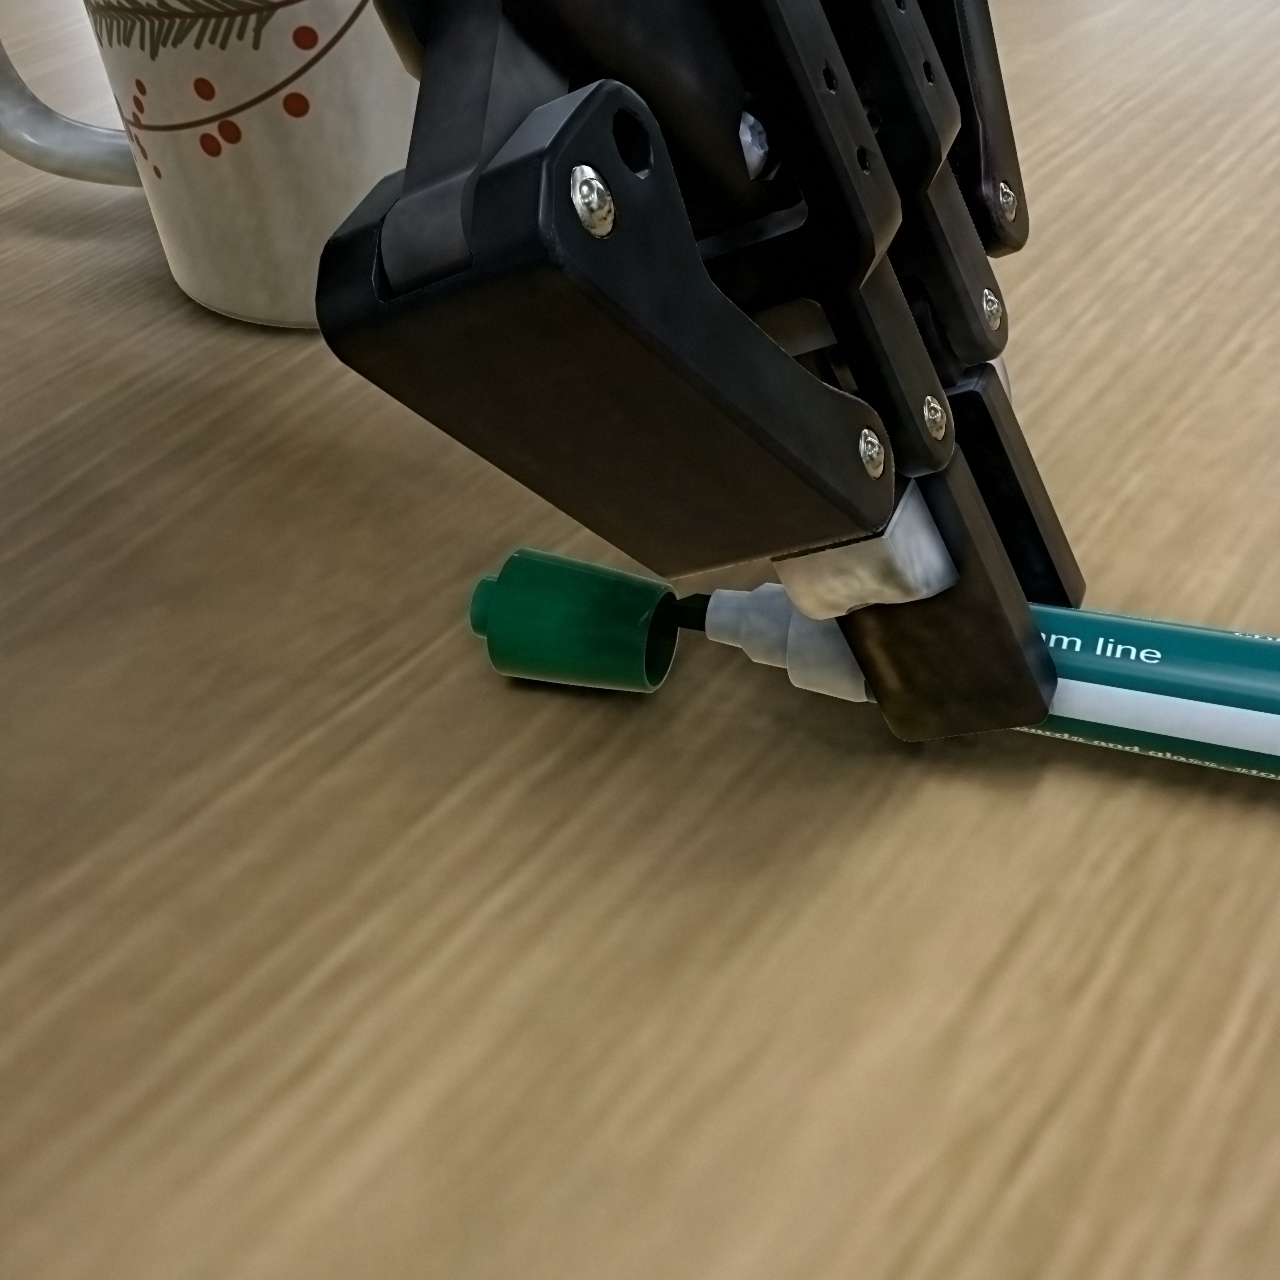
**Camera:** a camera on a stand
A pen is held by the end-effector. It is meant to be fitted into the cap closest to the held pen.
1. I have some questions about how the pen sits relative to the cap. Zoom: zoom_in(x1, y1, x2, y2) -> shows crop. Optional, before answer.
zoom_in(570, 440, 870, 740)
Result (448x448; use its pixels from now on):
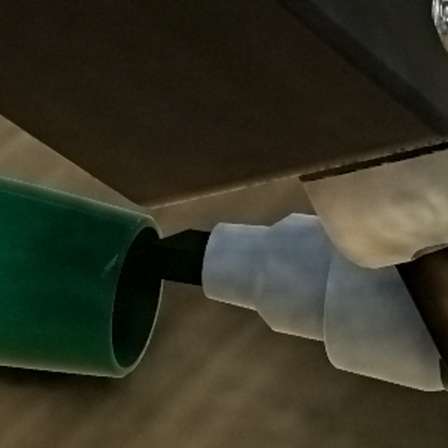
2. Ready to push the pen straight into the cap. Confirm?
No. Shift the pen 4 mm toward the bottom of the picture. Then guide it straight in.
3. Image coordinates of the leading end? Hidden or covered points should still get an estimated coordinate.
[152, 254]
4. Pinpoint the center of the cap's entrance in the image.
[137, 297]
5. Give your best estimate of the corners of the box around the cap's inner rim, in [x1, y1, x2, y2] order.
[111, 226, 161, 367]
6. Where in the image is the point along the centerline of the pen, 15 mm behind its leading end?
[302, 279]
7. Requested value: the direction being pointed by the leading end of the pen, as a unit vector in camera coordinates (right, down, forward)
[-0.93, -0.16, 0.33]
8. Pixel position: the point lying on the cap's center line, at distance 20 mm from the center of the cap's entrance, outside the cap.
[340, 335]
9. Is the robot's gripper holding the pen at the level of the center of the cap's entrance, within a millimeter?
yes
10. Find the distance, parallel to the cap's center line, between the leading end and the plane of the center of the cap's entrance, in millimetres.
0 mm
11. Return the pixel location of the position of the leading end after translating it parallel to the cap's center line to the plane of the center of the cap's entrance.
[150, 254]
